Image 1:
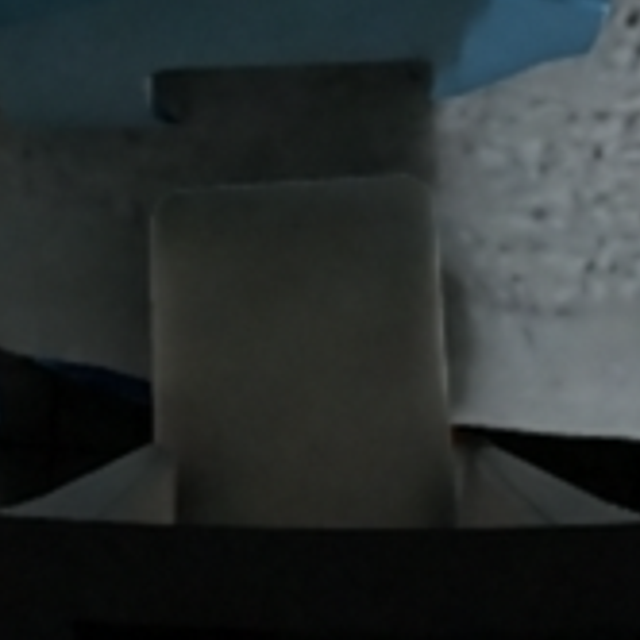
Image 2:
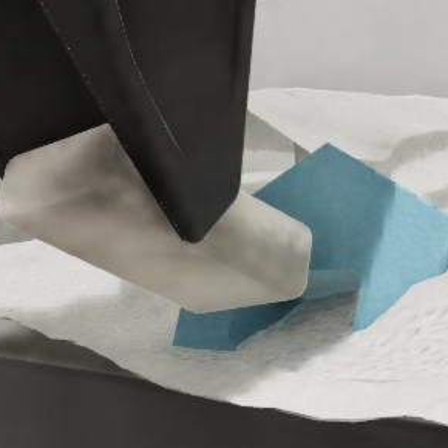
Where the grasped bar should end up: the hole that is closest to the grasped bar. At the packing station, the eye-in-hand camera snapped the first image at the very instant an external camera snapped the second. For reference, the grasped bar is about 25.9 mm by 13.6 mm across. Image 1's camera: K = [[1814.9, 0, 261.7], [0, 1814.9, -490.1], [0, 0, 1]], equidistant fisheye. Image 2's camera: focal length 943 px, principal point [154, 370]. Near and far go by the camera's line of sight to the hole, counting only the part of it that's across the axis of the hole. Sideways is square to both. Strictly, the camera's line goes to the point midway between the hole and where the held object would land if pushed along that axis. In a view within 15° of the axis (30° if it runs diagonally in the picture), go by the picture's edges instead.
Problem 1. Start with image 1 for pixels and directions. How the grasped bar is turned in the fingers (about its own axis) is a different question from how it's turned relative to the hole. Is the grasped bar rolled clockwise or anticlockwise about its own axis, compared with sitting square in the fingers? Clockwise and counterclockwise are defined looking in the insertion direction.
anticlockwise
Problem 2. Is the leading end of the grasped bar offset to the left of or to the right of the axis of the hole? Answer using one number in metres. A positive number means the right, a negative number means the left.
0.000
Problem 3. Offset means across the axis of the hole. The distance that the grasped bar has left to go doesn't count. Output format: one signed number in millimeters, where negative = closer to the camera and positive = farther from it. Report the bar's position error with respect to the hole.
-3
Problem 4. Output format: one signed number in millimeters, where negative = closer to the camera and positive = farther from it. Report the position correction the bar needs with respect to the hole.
3
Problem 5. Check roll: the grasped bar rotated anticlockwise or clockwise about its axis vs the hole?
anticlockwise
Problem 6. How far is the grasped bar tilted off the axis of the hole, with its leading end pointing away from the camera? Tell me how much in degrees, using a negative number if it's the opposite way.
0
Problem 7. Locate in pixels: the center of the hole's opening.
[290, 93]
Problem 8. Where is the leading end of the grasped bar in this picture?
[295, 195]
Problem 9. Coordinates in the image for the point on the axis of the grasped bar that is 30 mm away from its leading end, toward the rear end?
[309, 510]
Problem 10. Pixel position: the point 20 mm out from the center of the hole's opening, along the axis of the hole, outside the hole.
[299, 290]
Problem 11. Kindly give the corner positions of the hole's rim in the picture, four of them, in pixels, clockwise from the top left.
[140, 68], [439, 57], [428, 114], [151, 125]
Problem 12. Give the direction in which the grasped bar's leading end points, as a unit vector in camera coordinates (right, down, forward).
[-0.03, -0.77, 0.63]
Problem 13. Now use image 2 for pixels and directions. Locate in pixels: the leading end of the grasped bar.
[256, 273]
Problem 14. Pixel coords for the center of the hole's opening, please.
[291, 311]
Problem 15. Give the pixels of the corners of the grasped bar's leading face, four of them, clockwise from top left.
[207, 251], [317, 229], [311, 300], [199, 315]
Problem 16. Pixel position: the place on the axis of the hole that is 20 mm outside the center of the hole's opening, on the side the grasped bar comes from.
[222, 277]
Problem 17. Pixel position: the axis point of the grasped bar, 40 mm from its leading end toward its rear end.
[90, 189]
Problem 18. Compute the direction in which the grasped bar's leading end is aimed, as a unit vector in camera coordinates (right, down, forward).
[0.68, 0.24, 0.69]
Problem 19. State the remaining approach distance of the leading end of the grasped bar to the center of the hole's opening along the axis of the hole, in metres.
0.012 m
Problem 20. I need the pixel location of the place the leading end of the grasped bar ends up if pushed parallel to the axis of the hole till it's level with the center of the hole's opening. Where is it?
[294, 293]
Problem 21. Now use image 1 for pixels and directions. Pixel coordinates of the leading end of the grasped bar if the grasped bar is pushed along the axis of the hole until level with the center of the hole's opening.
[290, 81]
